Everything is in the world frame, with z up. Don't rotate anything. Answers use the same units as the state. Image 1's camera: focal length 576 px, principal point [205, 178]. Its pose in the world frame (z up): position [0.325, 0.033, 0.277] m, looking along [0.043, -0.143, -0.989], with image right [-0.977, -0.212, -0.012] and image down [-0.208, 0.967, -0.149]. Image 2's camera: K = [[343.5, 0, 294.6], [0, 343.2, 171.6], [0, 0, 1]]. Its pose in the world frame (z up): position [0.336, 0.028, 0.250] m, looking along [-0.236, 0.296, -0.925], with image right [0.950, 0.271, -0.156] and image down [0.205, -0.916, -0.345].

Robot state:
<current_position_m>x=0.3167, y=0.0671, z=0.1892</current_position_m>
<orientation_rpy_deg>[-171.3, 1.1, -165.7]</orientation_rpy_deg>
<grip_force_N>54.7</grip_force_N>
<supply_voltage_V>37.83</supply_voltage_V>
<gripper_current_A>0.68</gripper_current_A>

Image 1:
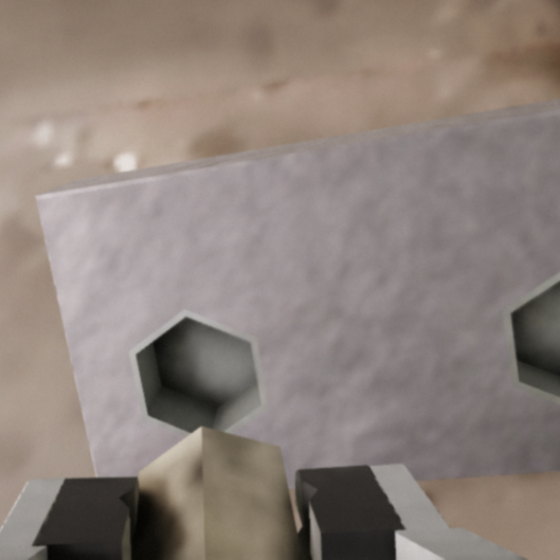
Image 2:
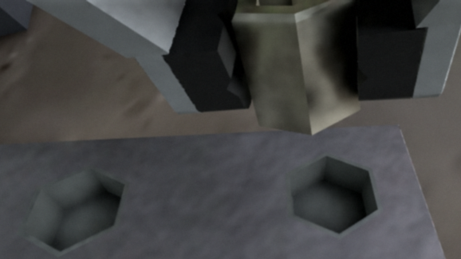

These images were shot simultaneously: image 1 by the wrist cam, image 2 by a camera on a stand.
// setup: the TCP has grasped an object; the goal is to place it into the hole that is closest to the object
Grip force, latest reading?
54.7 N

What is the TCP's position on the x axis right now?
0.3167

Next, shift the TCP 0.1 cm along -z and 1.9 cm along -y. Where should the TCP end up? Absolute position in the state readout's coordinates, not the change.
x=0.3167, y=0.0481, z=0.1882
